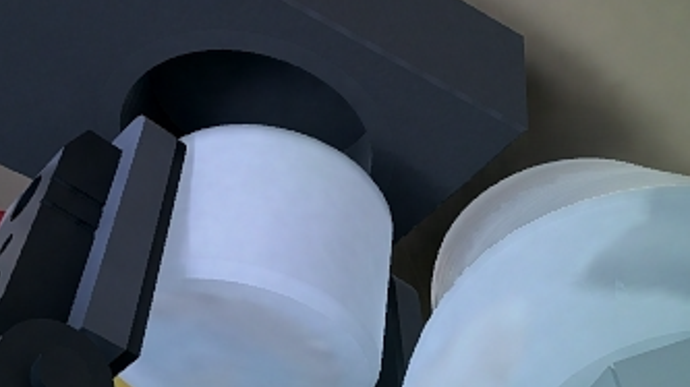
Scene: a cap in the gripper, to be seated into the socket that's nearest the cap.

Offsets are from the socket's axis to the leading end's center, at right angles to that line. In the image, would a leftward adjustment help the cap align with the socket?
Yes

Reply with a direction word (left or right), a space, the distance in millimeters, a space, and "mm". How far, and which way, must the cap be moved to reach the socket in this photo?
left 5.4 mm

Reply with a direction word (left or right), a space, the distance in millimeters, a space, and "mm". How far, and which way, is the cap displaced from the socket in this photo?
right 5.4 mm

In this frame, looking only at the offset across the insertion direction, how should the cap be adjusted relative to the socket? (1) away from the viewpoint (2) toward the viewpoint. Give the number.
2

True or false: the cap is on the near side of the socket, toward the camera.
False

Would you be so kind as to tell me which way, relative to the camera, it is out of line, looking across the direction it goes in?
Away from the camera
